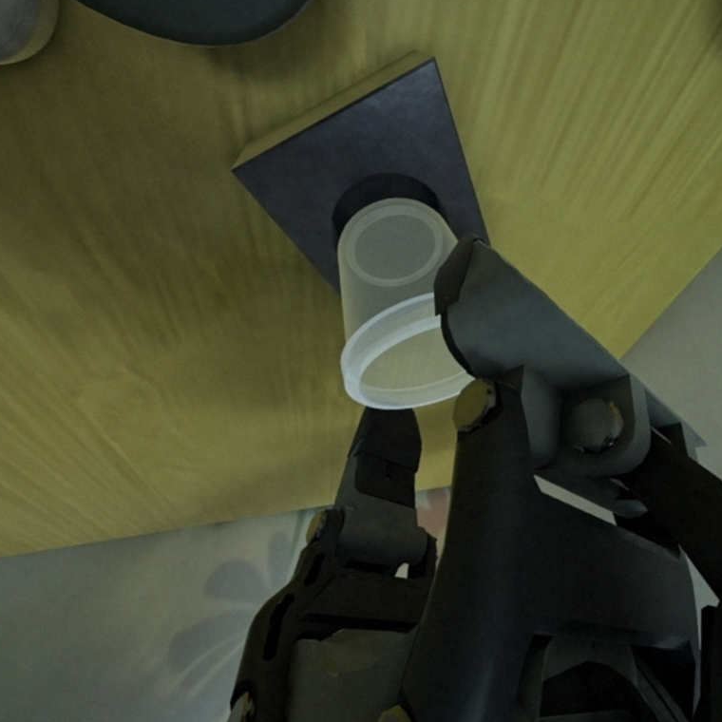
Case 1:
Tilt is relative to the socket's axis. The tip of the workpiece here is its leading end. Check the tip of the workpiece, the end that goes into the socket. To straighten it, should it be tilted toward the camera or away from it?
Away from it
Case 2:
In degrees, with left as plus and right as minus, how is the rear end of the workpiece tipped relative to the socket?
-3°
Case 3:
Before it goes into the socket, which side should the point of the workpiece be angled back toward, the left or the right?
It should be angled back toward the right.
